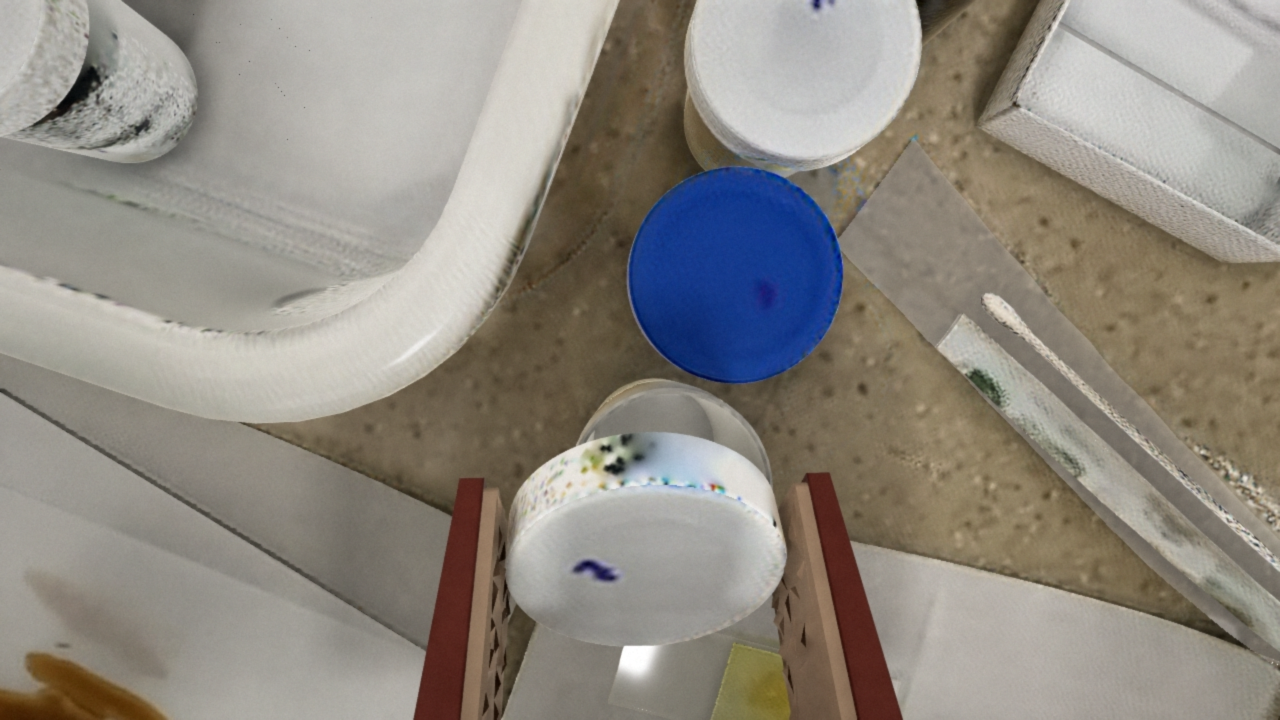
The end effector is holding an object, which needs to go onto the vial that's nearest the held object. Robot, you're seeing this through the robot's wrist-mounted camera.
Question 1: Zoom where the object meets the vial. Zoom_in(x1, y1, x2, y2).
zoom_in(400, 190, 930, 720)
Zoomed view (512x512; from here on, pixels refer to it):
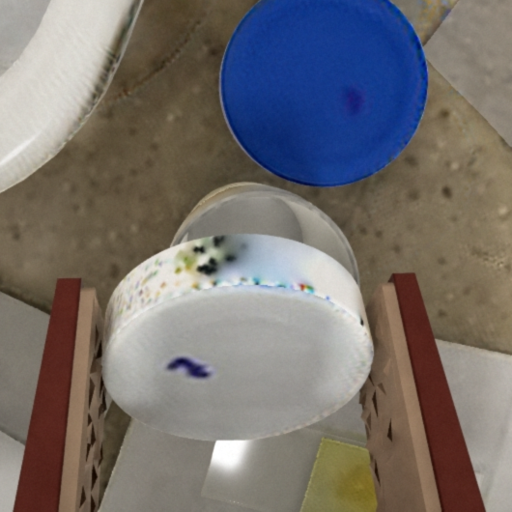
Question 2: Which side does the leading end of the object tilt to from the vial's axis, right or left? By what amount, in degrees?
left, 1 degree
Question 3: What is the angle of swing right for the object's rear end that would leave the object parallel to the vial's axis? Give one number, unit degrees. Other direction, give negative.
-1
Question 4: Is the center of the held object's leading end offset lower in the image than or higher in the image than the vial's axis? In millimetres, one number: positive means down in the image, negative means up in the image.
0.7
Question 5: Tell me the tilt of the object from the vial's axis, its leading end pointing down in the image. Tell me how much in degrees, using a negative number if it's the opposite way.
-36
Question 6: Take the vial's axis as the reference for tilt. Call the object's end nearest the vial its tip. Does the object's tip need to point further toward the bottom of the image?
Yes
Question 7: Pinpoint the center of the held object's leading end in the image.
(235, 322)
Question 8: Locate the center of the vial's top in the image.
(261, 290)
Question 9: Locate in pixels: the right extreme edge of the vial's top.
(361, 289)
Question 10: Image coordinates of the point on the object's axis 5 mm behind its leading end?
(236, 347)
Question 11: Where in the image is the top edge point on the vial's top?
(261, 190)
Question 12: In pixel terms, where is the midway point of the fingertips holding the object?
(235, 313)
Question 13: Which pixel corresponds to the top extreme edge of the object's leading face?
(241, 231)
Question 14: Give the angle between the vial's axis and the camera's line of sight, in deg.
15 degrees
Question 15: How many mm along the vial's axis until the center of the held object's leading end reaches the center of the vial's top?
17.9 mm
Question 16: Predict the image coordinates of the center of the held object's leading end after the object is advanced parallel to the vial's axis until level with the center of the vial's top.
(230, 294)
